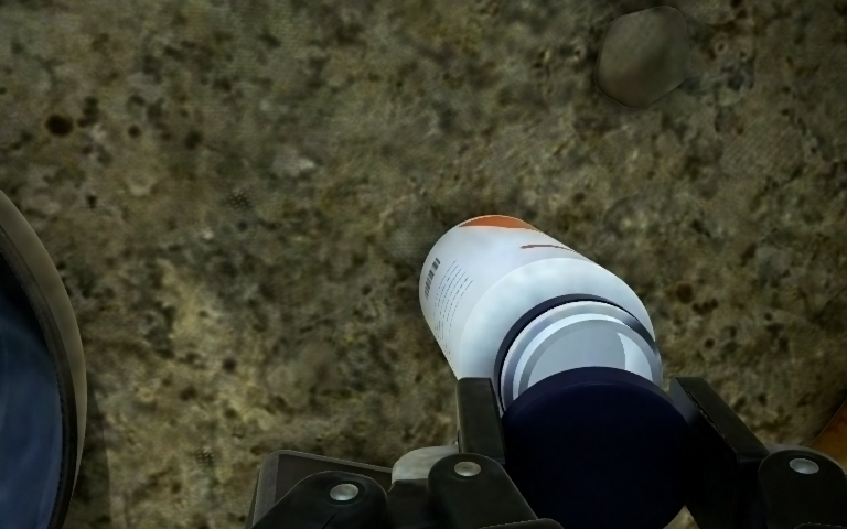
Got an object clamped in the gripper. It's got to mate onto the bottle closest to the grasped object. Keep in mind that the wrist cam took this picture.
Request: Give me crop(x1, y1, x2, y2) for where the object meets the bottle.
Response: crop(407, 89, 847, 529)
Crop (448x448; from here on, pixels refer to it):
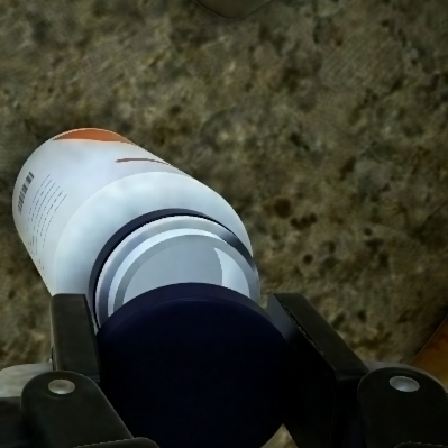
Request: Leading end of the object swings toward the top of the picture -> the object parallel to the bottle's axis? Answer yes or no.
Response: no
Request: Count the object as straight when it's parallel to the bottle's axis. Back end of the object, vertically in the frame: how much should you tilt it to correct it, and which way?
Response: 8.0°, up
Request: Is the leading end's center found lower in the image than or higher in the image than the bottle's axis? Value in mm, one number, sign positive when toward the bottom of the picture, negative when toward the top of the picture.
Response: 4.0
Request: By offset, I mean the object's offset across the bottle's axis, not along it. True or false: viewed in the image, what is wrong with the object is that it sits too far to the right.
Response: False
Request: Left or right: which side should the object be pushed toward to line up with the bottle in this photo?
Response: right
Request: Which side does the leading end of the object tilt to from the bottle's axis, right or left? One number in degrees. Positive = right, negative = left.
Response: 8.3
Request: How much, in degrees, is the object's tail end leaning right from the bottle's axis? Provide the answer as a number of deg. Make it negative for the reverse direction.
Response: -8.3
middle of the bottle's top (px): (186, 307)
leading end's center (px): (185, 371)
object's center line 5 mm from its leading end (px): (190, 387)
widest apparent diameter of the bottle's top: 152 px
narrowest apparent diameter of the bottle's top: 136 px
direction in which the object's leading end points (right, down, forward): [0.00, -0.34, 0.94]
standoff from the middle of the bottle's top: 22.7 mm
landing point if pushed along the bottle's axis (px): (149, 326)
